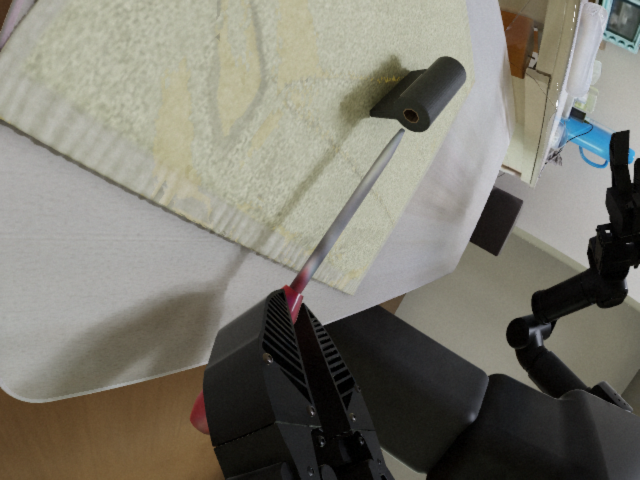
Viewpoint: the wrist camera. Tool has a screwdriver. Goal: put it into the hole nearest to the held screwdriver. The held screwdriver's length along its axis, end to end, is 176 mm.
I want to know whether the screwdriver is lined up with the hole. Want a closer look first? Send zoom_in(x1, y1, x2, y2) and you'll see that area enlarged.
zoom_in(350, 90, 450, 190)
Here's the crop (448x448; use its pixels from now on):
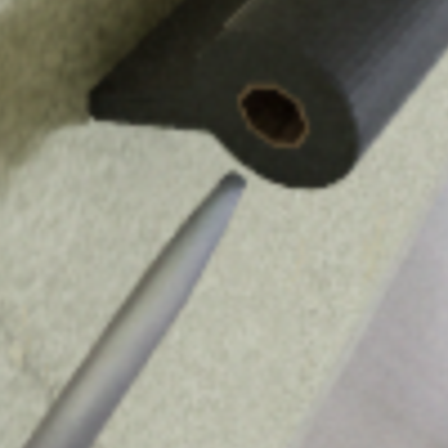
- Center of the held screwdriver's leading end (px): (238, 177)
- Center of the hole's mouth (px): (273, 114)
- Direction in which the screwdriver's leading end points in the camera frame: [0.56, -0.81, 0.17]
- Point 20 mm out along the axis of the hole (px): (180, 219)
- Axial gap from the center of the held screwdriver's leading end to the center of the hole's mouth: 2.4 mm
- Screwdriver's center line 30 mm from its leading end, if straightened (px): (94, 341)
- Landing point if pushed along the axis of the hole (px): (248, 165)
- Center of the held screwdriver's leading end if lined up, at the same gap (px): (262, 126)
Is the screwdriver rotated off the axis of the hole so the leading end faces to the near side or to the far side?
Near side
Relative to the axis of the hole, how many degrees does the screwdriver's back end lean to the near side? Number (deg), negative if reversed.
-4.7
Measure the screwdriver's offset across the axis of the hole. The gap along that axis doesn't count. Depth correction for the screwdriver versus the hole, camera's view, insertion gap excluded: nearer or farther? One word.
nearer
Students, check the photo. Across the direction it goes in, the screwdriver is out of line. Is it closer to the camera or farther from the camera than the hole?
Farther
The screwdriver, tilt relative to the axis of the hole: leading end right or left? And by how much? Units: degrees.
Left, 5.5 degrees
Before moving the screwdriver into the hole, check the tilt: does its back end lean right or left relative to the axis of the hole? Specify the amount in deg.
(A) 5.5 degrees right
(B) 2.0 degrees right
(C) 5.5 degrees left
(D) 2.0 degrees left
A
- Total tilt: 7.2 degrees
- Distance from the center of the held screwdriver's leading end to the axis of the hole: 9.9 mm
